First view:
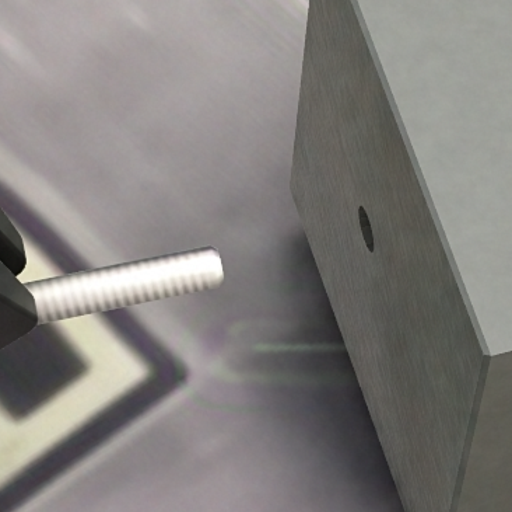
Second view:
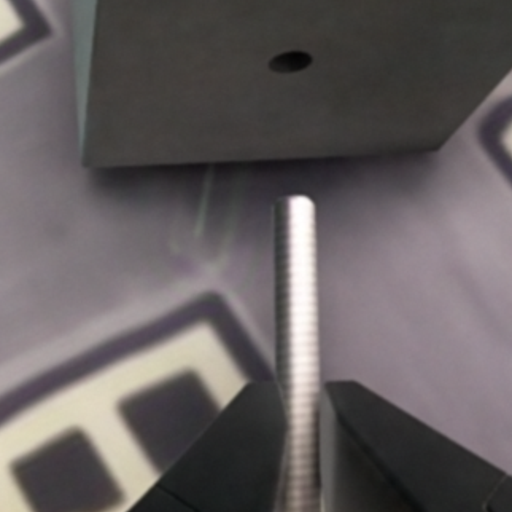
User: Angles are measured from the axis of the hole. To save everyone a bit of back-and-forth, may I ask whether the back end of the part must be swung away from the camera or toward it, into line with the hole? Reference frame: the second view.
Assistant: Toward

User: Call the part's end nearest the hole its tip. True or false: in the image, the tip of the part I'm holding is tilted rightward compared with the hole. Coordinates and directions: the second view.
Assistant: True

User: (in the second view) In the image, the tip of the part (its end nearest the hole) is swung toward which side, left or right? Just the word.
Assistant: right

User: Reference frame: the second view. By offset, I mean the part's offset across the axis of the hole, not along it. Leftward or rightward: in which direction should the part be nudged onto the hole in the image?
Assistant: Rightward

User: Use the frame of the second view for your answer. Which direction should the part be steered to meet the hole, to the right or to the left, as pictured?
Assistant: It should be steered to the right.

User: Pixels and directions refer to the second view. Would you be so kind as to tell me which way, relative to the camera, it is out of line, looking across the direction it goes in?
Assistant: Away from the camera

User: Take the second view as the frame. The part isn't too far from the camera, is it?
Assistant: Yes, it is.
